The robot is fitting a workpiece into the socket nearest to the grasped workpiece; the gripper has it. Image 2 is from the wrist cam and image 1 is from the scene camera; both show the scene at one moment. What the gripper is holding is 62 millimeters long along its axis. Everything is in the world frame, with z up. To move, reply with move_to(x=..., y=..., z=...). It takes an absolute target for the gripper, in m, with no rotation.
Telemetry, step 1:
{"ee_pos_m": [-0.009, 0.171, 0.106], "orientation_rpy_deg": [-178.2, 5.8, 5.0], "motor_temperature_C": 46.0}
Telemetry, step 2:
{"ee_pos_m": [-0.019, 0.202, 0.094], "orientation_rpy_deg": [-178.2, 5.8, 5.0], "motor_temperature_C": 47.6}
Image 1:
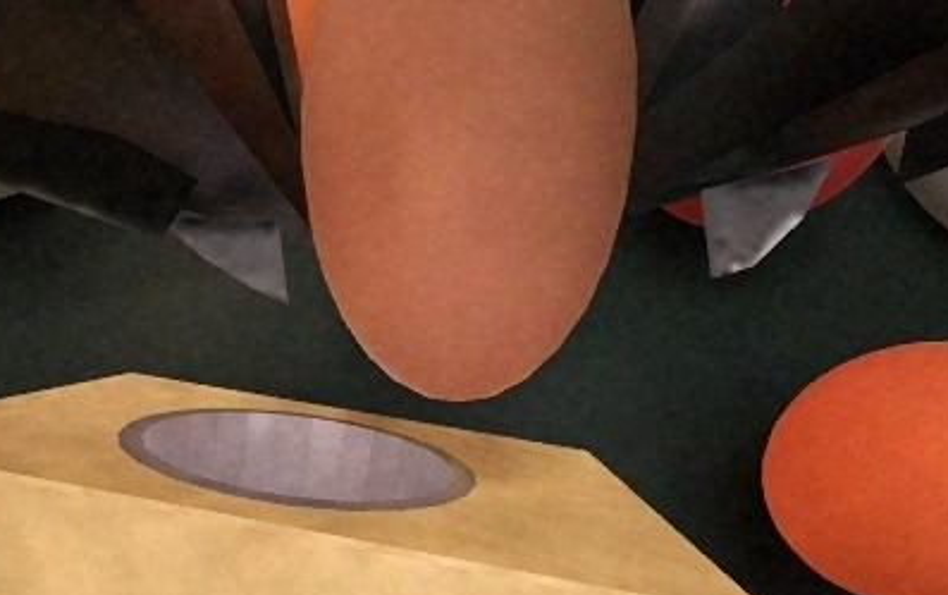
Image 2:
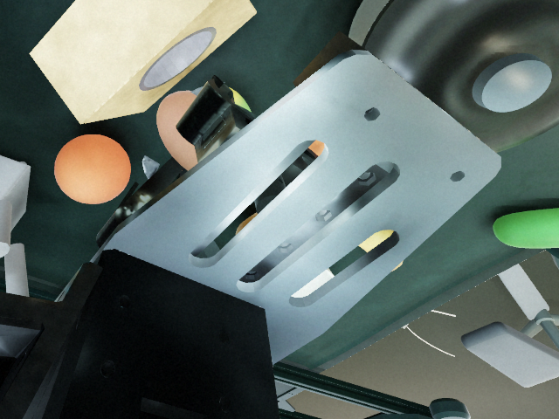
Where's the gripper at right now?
[-0.019, 0.202, 0.094]

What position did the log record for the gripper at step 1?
[-0.009, 0.171, 0.106]
